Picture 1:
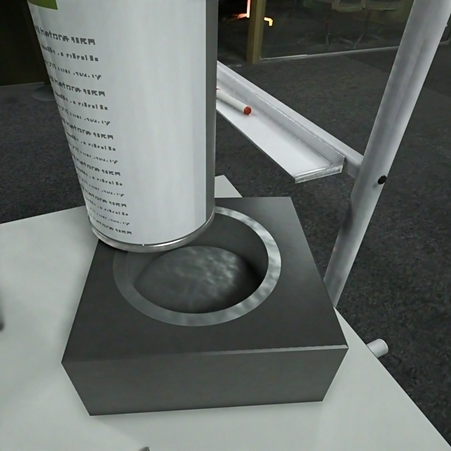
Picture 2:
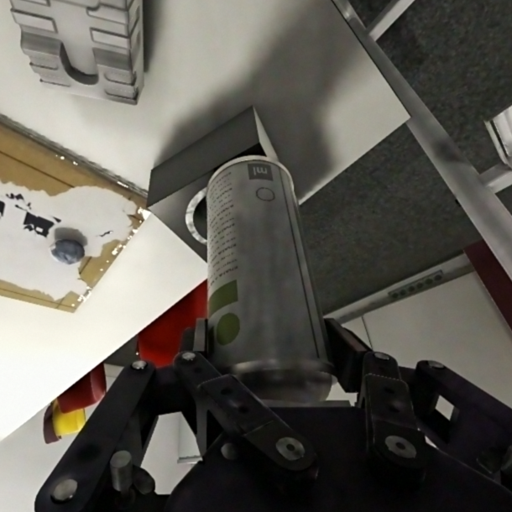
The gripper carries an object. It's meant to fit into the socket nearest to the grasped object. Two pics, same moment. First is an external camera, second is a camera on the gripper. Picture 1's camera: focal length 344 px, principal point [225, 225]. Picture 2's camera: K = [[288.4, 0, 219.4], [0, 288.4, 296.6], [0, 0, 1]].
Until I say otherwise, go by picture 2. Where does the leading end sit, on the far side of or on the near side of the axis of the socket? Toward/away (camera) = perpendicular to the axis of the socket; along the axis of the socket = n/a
Near side
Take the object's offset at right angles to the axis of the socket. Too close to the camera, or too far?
Too close.
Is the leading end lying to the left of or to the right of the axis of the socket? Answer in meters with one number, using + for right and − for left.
+0.0151
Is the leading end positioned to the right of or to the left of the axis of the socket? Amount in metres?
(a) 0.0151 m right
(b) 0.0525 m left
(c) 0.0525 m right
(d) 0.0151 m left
a
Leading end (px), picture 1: [153, 208]
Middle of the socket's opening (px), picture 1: [198, 254]
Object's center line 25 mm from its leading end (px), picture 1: [148, 167]
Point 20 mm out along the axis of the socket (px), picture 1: [197, 223]
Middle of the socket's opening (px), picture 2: [232, 219]
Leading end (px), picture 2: [249, 195]
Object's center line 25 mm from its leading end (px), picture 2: [251, 219]
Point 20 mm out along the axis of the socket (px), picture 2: [234, 236]
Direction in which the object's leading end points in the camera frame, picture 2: [-0.03, -0.86, 0.51]
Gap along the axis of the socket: 0.0091 m
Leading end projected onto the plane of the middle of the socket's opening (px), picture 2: [248, 187]
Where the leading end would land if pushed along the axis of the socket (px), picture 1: [155, 221]
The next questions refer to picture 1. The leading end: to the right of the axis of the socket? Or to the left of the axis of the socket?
Left
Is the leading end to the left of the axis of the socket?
Yes
